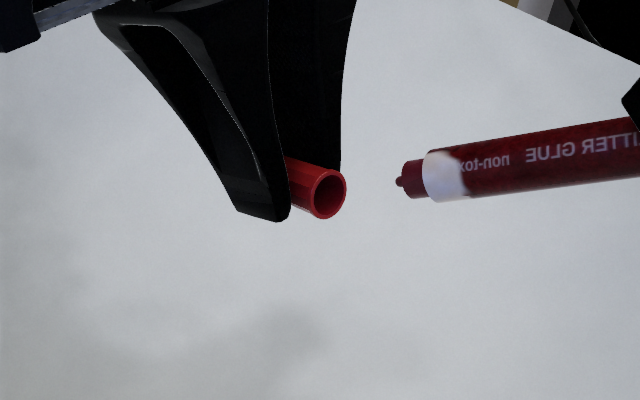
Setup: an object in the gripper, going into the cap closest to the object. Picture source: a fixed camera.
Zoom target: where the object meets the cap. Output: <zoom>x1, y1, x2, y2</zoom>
<zoom>240, 60, 530, 350</zoom>
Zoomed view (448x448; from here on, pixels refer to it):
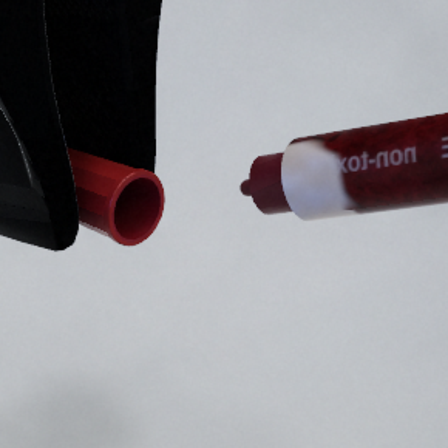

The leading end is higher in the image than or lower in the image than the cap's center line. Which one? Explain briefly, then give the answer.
Leading end at x=241, y=188, cap at x=137, y=208
Gap along the axis ≈ 20.4 mm
Pushed straight in, it lands at x=160, y=161
Its miss has a component of 52.5 px up in the image
Scale that way ≈ 5.42 px/mm
Offset = 52.5 / 5.42 = 9.7 mm
Final answer: Higher

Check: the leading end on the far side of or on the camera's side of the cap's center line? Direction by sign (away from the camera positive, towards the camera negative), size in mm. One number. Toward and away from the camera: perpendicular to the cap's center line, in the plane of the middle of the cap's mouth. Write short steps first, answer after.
Leading end at x=241, y=188, cap at x=137, y=208
Gap along the axis ≈ 20.4 mm
Pushed straight in, it lands at x=160, y=161
Its miss has a component of 5.3 px away from the camera
Scale that way ≈ 3.66 px/mm
Offset = 5.3 / 3.66 = 1.4 mm
Final answer: 1.4

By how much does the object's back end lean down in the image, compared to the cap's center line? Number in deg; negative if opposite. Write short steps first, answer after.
Leading end at x=241, y=188
30 mm back along its center line: x=390, y=166
If it were straight, that would be at x=376, y=234
The difference has a component of 69.6 px up in the image
At about 6.11 px/mm, that's 69.6 / 6.11 = 11.4 mm
Its back end leans asin(11.4 / 30) = 22° that way, so its leading end points down in the image
Final answer: -22

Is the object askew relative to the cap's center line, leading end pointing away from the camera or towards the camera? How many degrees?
Towards, 1°

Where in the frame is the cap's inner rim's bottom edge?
x=126, y=239

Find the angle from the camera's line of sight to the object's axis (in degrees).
56°

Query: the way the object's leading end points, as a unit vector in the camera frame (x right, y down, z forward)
[-0.77, 0.11, 0.62]

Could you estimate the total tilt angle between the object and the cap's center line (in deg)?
22°
